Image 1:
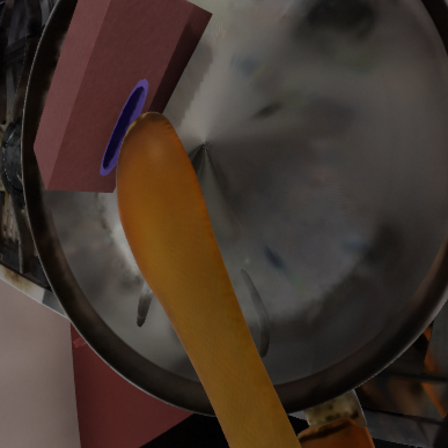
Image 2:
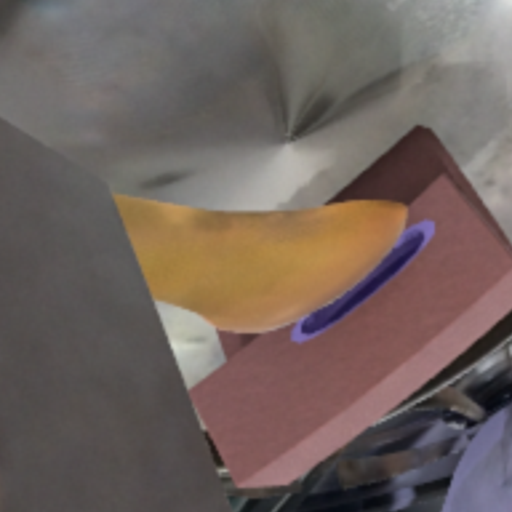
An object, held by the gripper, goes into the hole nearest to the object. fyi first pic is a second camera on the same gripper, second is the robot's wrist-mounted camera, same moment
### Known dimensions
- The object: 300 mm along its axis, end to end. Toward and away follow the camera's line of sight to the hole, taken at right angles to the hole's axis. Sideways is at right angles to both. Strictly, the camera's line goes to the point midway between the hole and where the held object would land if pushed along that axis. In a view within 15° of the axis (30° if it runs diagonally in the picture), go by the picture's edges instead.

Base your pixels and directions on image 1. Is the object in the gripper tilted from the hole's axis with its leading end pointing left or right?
Right
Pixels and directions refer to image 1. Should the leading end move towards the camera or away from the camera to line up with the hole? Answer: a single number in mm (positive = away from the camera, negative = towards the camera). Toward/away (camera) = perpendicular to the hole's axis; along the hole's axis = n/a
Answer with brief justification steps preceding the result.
Image 1: leading end at [126, 137], hole at [123, 130]
Image 2: leading end at [360, 274], hole at [362, 282]
Let g be the gap along the axis, d the offset away from image 1's camera, and s the offset to the right in image 1
s ≈ -0.5 mm
In image 1 it looks 3.4 mm out along the axis: 0.63 g + 0.78 d = 3.4
In image 2 it looks -1.8 mm across the axis (down is positive): -0.92 d + 0.4 s = -1.8
Solving: g = 3.2 mm, d = 1.7 mm
Final answer: -1.7
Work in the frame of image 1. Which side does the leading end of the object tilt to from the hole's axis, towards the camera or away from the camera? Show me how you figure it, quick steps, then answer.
If it were straight, the object would be seen about 40° from end-on
It's seen about 32° from end-on
Its tail end leans 40 - 32 = 8° towards the camera, so its leading end points away from the camera
Final answer: Away
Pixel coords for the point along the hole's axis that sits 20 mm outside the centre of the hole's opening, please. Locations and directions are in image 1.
[141, 158]
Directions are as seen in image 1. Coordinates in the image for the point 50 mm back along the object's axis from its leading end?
[161, 216]
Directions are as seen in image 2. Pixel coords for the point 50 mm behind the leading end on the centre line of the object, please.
[298, 268]
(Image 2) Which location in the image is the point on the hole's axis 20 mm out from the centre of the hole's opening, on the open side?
[335, 269]
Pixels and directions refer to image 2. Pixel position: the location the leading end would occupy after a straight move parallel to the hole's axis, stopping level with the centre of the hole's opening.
[364, 276]
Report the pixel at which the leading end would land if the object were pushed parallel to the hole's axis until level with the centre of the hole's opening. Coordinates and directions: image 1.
[123, 133]
